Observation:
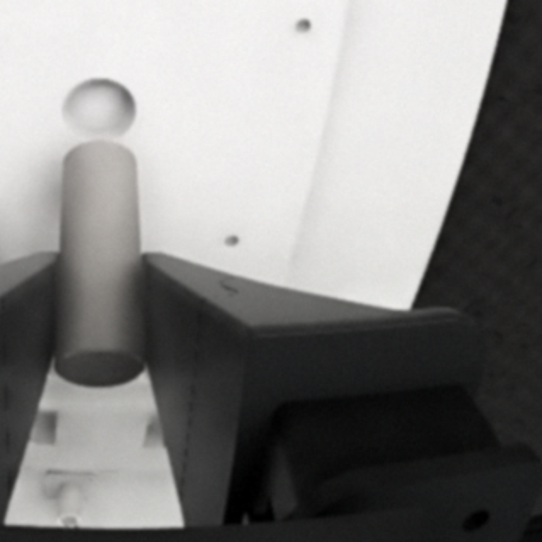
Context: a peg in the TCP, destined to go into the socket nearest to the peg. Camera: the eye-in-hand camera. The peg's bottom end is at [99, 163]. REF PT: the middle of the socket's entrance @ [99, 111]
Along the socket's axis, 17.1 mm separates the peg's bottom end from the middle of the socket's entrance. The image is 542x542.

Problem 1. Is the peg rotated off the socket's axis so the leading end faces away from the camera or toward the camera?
Toward

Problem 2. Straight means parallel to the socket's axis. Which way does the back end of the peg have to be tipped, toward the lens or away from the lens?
Toward the lens

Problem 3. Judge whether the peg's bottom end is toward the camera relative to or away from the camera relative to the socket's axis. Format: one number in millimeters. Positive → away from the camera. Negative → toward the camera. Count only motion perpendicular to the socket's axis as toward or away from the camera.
3.3
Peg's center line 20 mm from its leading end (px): [100, 238]
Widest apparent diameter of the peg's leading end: 75 px
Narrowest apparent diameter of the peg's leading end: 49 px
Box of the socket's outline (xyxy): [62, 78, 135, 142]
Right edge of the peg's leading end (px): [137, 162]
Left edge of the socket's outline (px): [61, 113]
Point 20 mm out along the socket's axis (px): [101, 157]
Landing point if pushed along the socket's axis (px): [98, 124]
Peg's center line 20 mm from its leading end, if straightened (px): [101, 219]
